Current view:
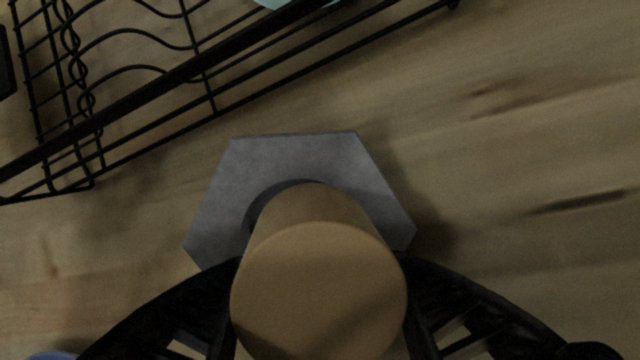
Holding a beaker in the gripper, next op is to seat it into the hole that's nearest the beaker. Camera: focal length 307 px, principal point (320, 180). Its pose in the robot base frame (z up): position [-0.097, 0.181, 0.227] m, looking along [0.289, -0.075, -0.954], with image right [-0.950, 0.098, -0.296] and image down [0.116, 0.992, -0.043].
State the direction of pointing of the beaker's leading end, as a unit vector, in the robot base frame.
[0.32, -0.28, -0.90]
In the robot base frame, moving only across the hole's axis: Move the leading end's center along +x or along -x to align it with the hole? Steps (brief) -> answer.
Move right ≈ -6.0 mm, along [-0.94, 0.10, -0.34]
Move farther from the camera ≈ 0.8 mm, along [0.17, 0.96, -0.21]
x: -6.0 × -0.94 + 0.8 × 0.17 = 5.8 mm
So: +x
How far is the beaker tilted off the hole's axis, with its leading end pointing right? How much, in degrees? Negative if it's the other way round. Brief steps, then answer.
Leading end at (312, 238)
50 mm back along its center line: (319, 295)
If it were straight, that would be at (315, 291)
The difference has a component of 3.7 px right
At about 2.91 px/mm, that's 3.7 / 2.91 = 1.3 mm
Its back end leans asin(1.3 / 50) = 1° that way, so its leading end points left
So: -1
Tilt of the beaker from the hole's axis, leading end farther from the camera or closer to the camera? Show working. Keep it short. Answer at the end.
Leading end at (312, 238)
50 mm back along its center line: (319, 295)
If it were straight, that would be at (315, 291)
The difference has a component of 3.6 px farther from the camera
At about 2.68 px/mm, that's 3.6 / 2.68 = 1.3 mm
Its back end leans asin(1.3 / 50) = 1° that way, so its leading end points closer to the camera
So: Closer
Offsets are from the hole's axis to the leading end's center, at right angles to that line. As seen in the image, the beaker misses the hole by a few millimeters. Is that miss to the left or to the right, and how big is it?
To the right, 6.0 mm
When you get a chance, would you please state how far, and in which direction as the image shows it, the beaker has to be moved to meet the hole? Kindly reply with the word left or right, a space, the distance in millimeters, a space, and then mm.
left 6.0 mm
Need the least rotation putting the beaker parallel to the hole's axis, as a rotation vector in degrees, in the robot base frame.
[2, 1, 0]
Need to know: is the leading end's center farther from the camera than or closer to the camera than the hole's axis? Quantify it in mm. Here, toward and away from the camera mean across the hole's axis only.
Closer, 0.8 mm
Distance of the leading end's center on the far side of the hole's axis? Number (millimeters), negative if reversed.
-0.8
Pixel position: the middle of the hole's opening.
(300, 237)
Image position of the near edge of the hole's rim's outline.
(300, 178)
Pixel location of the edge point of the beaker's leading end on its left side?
(254, 239)
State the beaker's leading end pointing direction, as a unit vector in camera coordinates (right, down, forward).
[-0.07, -0.20, 0.98]
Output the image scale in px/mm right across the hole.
2.0
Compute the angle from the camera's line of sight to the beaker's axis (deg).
23°
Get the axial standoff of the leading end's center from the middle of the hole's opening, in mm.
3.1 mm
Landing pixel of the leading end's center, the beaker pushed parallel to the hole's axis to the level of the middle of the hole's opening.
(312, 236)
